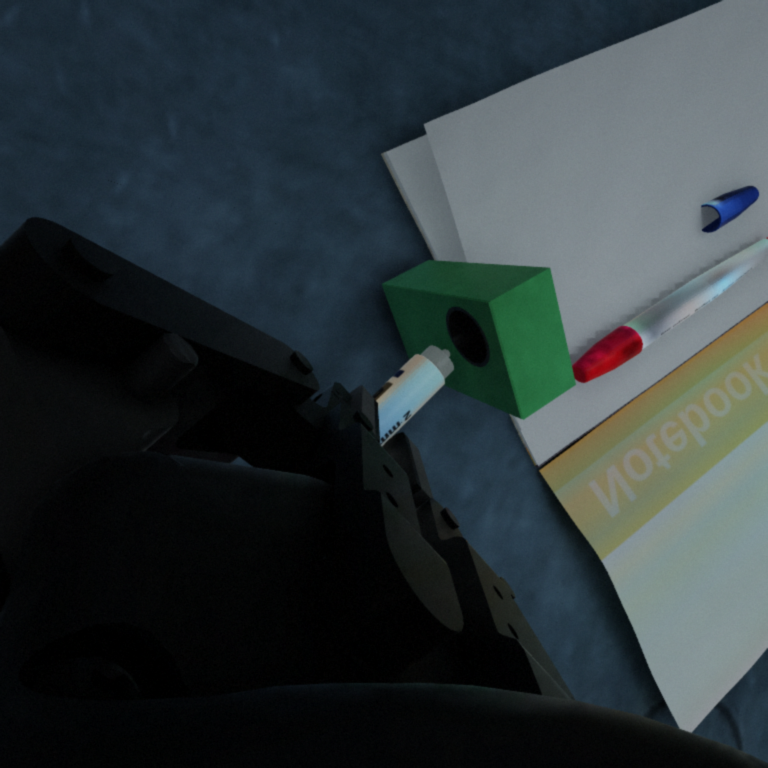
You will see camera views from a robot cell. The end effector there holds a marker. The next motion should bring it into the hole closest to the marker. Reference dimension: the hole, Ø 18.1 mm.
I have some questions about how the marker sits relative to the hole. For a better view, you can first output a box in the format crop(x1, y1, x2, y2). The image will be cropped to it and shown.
crop(310, 270, 490, 450)
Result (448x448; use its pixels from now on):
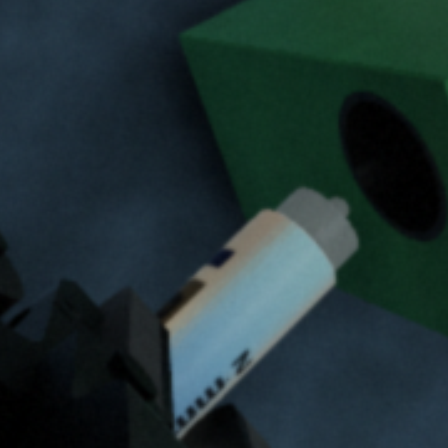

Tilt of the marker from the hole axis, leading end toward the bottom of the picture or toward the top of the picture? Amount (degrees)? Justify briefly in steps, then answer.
Leading end at (344, 201)
30 mm back along its center line: (181, 361)
If it were straight, that would be at (149, 314)
The difference has a component of 56.6 px toward the bottom of the picture
At about 8.2 px/mm, that's 56.6 / 8.2 = 6.9 mm
Its rear end leans asin(6.9 / 30) = 13° that way, so its leading end points toward the top of the picture
So: 13 degrees up

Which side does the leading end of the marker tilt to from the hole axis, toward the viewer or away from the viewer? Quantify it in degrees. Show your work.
If it were straight, the marker would be seen about 65° from end-on
It's seen about 68° from end-on
Its rear end leans 68 - 65 = 3° away from the viewer, so its leading end points toward the viewer
So: 3 degrees toward

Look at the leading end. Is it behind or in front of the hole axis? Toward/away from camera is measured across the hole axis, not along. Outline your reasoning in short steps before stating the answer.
Leading end at (344, 201), hole at (390, 167)
Gap along the axis ≈ 4.1 mm
Pushed straight in, it lands at (369, 187)
Its miss has a component of 28.0 px away from the viewer
Scale that way ≈ 3.67 px/mm
Offset = 28.0 / 3.67 = 7.6 mm
So: Behind
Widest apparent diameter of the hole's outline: 146 px
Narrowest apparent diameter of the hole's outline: 69 px
